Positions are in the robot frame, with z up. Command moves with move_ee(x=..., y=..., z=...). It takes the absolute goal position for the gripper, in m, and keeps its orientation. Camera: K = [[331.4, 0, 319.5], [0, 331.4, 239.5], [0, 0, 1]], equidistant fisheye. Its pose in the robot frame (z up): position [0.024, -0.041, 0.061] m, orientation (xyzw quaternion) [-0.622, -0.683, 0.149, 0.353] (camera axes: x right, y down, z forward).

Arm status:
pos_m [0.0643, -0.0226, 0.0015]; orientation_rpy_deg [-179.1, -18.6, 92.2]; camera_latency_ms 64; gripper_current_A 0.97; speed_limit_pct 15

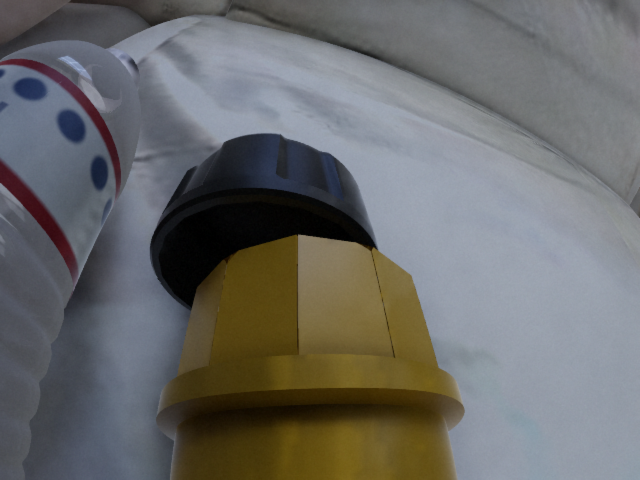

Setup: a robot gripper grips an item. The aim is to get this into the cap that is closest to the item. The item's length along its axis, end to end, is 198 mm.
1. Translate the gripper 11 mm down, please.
move_ee(x=0.0643, y=-0.0226, z=-0.0095)

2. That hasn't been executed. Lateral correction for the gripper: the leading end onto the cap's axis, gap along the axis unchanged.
move_ee(x=0.0644, y=-0.0319, z=-0.0008)
